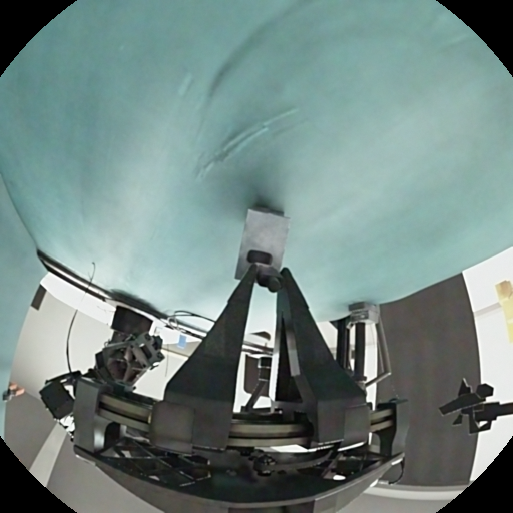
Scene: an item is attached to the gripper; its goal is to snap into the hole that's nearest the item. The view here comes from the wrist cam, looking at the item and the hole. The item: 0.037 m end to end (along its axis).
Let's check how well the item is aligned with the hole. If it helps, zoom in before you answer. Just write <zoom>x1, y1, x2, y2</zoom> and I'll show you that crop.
<zoom>210, 210, 310, 310</zoom>
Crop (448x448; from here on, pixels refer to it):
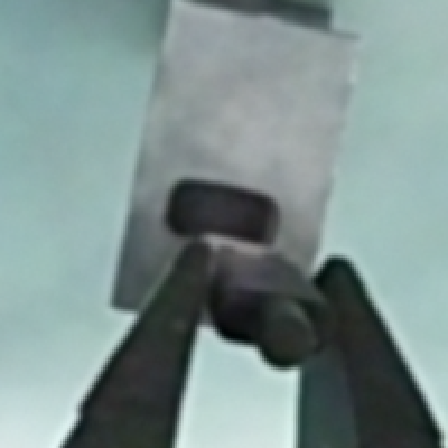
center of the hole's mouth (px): (221, 217)
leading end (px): (239, 256)
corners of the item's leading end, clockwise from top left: (202, 233), (282, 249), (274, 278), (195, 263)
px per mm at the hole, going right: 6.7
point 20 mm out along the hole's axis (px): (224, 220)
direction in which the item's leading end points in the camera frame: [-0.11, -0.21, 0.97]
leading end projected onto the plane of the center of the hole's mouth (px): (238, 254)
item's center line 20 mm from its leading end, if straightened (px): (246, 266)
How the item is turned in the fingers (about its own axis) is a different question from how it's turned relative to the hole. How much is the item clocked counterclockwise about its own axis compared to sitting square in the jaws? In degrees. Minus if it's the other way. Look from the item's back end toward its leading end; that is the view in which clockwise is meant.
-1.4
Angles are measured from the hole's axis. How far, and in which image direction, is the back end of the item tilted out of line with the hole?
5.7° to the right
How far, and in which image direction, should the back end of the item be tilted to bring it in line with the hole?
5.7° to the left
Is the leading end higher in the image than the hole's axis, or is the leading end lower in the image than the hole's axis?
lower
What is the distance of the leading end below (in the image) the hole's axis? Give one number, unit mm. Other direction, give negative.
6
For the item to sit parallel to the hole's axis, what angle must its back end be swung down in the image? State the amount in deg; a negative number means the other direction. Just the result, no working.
-11.6
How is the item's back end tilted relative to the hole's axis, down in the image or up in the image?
down
